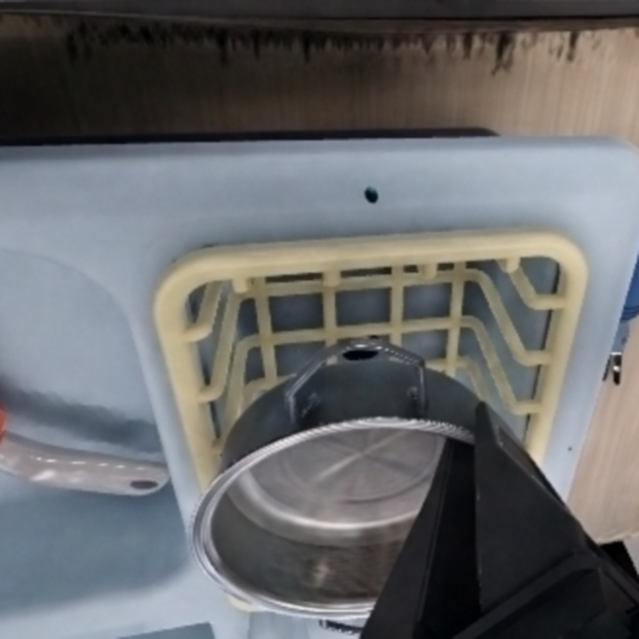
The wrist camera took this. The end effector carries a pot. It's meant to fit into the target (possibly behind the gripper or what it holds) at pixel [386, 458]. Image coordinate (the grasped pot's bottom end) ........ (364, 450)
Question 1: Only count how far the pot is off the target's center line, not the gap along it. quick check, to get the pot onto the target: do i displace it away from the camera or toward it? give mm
away from the camera, 17 mm
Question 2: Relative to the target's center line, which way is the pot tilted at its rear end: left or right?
Left
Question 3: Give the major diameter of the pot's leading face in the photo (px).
259 px
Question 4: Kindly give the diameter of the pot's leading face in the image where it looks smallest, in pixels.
167 px
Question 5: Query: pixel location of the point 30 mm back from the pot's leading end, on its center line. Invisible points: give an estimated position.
(367, 532)
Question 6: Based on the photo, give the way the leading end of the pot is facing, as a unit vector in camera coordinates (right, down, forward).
[-0.15, -0.55, 0.82]
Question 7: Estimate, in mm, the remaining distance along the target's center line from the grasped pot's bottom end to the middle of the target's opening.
8 mm
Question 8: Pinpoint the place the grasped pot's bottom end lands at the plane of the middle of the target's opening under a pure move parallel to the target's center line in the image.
(361, 431)
